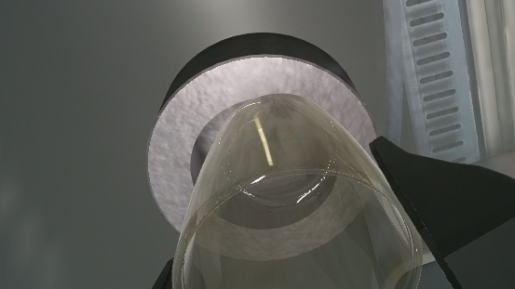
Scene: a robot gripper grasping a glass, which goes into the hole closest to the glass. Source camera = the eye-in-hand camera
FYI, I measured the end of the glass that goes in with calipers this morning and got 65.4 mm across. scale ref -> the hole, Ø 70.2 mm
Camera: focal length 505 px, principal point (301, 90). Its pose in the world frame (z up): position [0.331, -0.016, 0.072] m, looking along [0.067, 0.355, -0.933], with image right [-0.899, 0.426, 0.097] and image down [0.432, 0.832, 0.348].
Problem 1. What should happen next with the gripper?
Shift the glass 6 mm left and 16 mm away from the camera. Then guide it straight in.

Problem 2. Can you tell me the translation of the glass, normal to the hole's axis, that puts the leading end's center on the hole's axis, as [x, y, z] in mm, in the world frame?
[11.8, 12.0, 0.0]

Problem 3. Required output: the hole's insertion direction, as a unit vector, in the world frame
[0.00, 0.00, -1.00]

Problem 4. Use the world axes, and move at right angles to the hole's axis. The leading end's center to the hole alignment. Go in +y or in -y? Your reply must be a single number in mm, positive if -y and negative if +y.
-12

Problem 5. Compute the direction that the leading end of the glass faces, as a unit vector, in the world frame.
[0.01, -0.03, -1.00]

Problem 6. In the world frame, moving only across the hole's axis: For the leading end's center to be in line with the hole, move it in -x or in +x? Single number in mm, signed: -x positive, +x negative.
-12

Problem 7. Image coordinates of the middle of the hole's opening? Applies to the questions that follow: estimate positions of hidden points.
(265, 166)

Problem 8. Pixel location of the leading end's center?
(278, 149)

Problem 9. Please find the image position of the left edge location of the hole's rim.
(190, 174)

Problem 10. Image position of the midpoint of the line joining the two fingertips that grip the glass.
(297, 230)

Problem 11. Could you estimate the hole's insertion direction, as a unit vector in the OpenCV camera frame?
[-0.10, -0.35, 0.93]

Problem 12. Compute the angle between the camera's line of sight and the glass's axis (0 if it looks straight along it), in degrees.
28.4°

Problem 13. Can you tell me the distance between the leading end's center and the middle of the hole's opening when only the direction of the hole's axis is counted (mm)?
14 mm

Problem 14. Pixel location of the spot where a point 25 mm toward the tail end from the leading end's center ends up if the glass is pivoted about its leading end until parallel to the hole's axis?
(282, 178)

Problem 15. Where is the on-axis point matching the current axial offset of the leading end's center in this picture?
(266, 182)

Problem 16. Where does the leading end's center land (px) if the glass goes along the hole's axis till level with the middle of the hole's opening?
(276, 136)
